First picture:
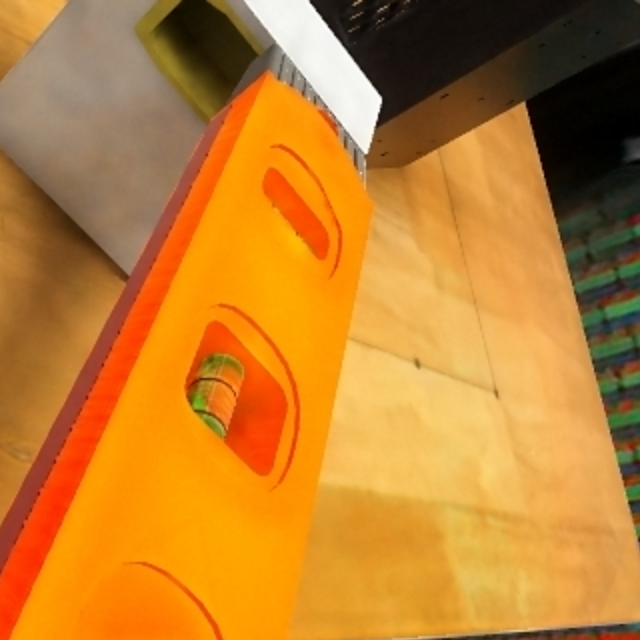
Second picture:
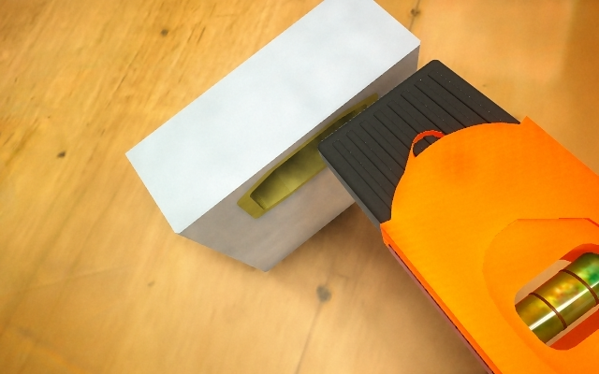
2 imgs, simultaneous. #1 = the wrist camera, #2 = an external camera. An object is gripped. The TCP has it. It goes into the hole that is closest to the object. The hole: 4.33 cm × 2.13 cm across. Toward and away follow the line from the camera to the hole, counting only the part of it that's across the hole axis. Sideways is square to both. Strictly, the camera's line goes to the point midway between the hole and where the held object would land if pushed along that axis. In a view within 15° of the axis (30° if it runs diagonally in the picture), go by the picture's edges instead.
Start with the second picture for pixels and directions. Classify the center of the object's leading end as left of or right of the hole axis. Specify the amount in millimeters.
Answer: right, 22.9 mm
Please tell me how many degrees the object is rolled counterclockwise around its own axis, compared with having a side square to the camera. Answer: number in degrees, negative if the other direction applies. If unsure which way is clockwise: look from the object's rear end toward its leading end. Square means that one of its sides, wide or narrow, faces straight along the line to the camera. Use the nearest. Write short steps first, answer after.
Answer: Across its leading end, its midline runs from (317, 151) to (434, 65)
Square to the camera, that would run from (324, 158) to (433, 53)
So it's rolled about 18° clockwise
Answer: -18
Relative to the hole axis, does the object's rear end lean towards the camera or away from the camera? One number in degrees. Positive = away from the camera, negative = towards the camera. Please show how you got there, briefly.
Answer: Leading end at (376, 108)
50 mm back along its center line: (518, 255)
If it were straight, that would be at (521, 252)
The difference has a component of 2.2 px towards the camera
At about 0.59 px/mm, that's 2.2 / 0.59 = 3.7 mm
Its rear end leans asin(3.7 / 50) = 4° that way, so its leading end points away from the camera
Answer: -4
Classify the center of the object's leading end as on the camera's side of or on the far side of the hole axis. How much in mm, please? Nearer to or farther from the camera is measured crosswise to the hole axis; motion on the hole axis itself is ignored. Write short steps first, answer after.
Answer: The second picture: leading end at (376, 108), hole at (312, 158)
The first picture: leading end at (309, 111), hole at (223, 76)
Let g be the gap along the axis, d the offset away from the second picture's camera, and s the offset to the right in the second picture
s ≈ 22.9 mm
In the second picture it looks 0.9 mm out along the axis: 0.92 g + 0.39 d - 0.04 s = 0.9
In the first picture it looks -2.2 mm out along the axis: 0.47 g + 0.87 d + 0.15 s = -2.2
Solving: g = 6.1 mm, d = -9.8 mm
Answer: camera's side, 9.8 mm
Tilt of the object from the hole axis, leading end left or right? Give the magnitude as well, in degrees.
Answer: right, 1 deg
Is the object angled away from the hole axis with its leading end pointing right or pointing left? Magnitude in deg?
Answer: right, 1 deg
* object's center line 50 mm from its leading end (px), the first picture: (275, 207)
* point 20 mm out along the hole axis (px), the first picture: (204, 113)
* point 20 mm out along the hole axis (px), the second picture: (354, 207)
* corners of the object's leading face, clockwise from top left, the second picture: (314, 144), (435, 55), (433, 74), (320, 157)
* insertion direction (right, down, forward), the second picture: [-0.59, -0.72, 0.36]
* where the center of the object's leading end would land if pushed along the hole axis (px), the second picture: (361, 93)
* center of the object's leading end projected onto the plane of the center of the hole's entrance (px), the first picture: (313, 100)
